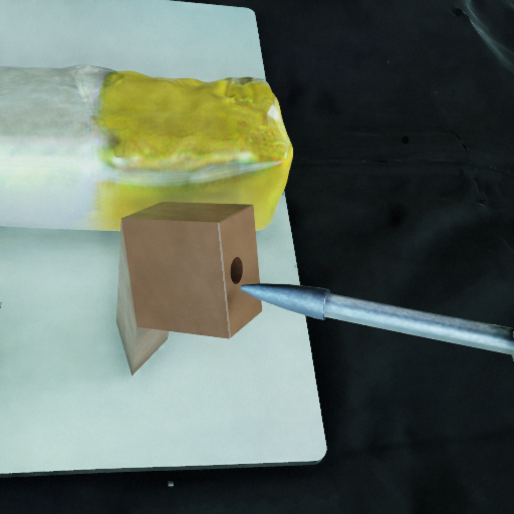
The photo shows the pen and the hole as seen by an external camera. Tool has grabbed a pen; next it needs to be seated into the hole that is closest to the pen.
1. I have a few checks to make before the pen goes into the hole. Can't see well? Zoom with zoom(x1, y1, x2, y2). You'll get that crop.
zoom(210, 200, 350, 340)
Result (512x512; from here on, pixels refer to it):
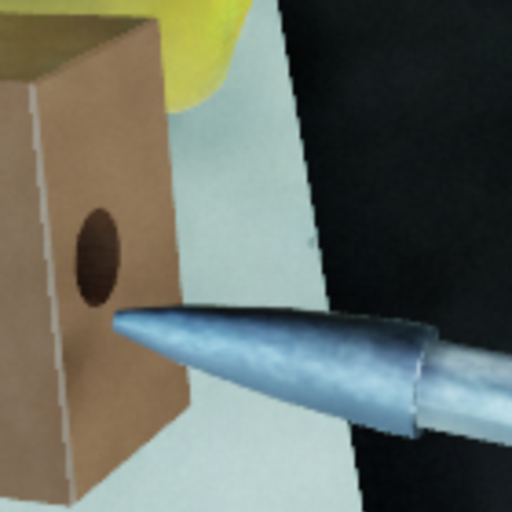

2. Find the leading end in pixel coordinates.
(116, 320)

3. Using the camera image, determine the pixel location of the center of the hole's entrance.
(97, 257)

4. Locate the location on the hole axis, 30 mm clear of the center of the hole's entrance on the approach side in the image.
(400, 281)

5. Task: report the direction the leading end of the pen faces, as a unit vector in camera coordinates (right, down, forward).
[-0.93, -0.17, 0.32]

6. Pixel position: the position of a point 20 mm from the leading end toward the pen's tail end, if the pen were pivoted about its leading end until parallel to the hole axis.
(316, 338)

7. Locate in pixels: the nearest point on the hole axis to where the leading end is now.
(124, 260)

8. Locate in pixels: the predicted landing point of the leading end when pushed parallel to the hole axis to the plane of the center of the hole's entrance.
(89, 317)

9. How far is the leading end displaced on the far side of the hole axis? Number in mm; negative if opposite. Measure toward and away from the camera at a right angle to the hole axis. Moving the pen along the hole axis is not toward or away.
-0.6

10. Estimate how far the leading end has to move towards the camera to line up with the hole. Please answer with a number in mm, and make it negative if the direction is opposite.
-0.6

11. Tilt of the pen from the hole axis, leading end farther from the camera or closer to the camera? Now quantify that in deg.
8° closer

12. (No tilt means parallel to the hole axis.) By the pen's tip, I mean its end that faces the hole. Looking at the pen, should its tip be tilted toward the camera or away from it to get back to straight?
away
